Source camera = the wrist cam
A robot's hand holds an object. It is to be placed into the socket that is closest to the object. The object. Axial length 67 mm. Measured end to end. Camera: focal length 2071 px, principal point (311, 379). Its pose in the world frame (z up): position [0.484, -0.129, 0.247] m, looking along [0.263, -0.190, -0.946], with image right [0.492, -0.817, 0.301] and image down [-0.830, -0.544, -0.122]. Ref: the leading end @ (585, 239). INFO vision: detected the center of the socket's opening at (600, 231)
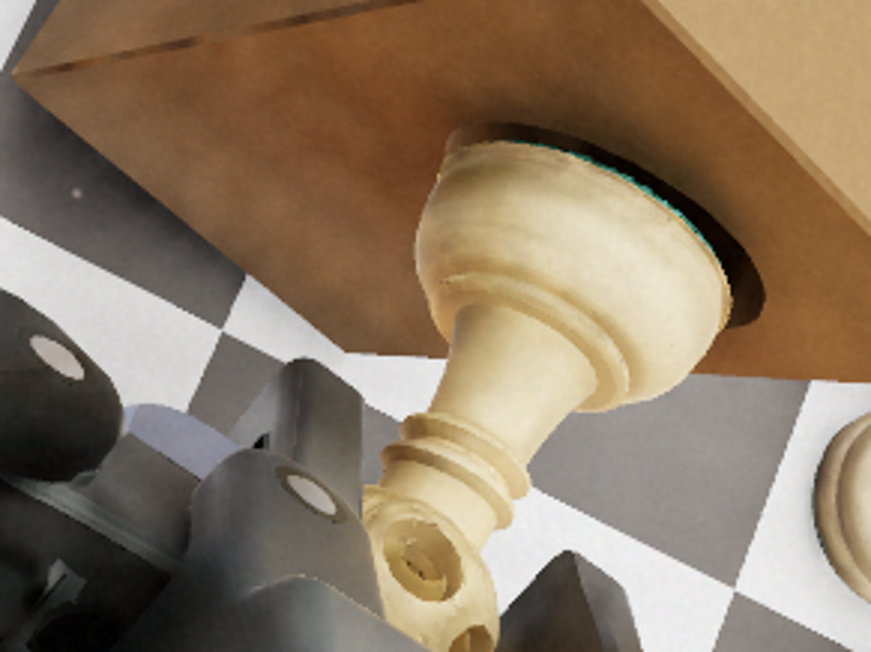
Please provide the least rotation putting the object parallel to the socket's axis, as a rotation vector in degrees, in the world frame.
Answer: [0, -6, 1]

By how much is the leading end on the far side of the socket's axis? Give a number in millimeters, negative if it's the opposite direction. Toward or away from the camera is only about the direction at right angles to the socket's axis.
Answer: -5.3

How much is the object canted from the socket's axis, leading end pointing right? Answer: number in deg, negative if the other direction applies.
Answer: 0

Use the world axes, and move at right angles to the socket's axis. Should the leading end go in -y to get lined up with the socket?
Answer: Yes

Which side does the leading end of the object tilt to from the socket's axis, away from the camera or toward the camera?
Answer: Away

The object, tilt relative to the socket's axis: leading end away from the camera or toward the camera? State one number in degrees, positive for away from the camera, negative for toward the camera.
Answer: 6

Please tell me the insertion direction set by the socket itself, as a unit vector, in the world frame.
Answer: [1.00, 0.00, 0.00]
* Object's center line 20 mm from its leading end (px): (486, 416)
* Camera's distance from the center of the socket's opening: 19.6 cm
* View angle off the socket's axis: 67°
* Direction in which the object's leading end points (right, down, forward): [0.48, -0.80, 0.37]
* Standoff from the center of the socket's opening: 3.6 mm
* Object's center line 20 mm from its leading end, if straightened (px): (481, 423)
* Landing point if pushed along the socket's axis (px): (603, 207)
